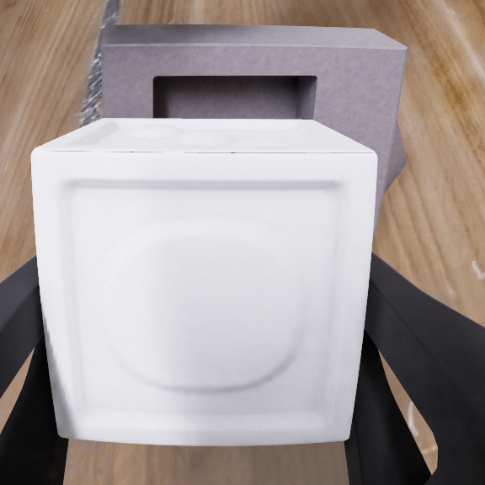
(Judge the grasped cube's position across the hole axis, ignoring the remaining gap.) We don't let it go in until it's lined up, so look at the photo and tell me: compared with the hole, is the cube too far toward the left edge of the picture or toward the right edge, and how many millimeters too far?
Toward the left edge, 14 mm
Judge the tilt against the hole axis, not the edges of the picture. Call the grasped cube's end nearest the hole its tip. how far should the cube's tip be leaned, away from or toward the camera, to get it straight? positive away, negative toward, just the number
-18°
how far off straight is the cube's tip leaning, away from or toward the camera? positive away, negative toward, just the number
+18°
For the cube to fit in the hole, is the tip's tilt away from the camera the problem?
Yes
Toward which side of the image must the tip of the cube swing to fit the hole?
Left
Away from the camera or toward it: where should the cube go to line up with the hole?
Away from it
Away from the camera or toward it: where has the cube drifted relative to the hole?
Toward it
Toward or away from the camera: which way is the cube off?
Toward the camera
